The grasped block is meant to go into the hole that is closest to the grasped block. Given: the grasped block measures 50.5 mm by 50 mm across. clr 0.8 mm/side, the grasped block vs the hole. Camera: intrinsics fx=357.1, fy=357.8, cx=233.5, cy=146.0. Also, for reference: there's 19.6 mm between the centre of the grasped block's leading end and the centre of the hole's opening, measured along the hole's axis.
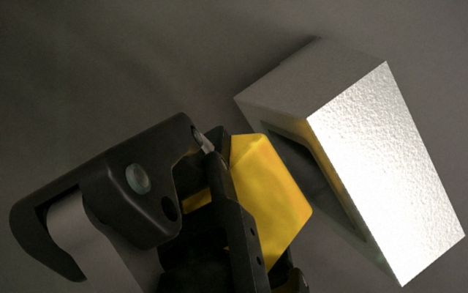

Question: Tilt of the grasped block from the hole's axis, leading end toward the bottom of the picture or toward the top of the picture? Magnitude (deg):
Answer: Up, 11°

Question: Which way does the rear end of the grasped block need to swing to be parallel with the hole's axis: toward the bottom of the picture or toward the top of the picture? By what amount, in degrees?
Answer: Up, 11°

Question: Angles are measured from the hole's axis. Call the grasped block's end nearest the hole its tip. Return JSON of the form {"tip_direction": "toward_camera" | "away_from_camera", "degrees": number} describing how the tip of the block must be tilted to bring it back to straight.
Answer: {"tip_direction": "toward_camera", "degrees": 20}

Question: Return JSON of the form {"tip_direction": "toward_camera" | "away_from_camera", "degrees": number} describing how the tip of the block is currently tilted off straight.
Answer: {"tip_direction": "away_from_camera", "degrees": 20}

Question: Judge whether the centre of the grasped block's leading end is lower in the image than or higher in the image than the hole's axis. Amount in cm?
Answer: Higher, 1.7 cm

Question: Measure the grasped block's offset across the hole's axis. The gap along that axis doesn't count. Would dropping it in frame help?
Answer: Yes

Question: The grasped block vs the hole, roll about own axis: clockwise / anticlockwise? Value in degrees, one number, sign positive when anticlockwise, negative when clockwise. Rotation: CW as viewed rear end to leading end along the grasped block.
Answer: -2

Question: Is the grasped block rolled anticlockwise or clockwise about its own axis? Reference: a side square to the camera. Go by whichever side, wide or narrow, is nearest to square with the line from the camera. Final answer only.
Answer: Clockwise
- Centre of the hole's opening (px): [307, 175]
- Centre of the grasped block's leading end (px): [258, 170]
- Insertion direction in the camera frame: [0.81, -0.58, 0.10]
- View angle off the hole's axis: 78°
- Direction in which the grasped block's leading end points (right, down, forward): [0.64, -0.63, 0.44]
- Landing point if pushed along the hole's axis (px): [289, 148]
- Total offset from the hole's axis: 1.7 cm
